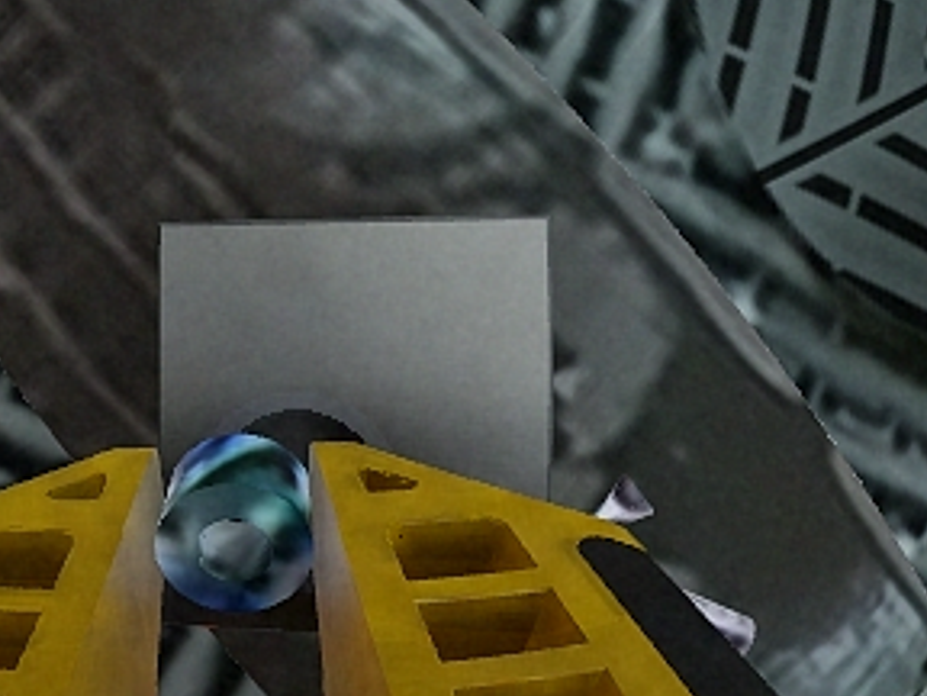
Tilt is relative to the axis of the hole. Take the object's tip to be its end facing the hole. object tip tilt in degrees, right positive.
-5

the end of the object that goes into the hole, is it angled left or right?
left

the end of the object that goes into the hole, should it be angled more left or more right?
right

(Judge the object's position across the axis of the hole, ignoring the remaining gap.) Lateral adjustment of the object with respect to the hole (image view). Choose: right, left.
Right

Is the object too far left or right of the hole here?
left

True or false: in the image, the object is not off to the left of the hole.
False

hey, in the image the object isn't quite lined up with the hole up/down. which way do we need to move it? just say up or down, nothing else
down

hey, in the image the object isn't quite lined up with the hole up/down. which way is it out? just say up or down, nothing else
up

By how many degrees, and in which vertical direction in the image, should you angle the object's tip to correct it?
19° down

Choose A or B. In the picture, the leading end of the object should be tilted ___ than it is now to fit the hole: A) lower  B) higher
A
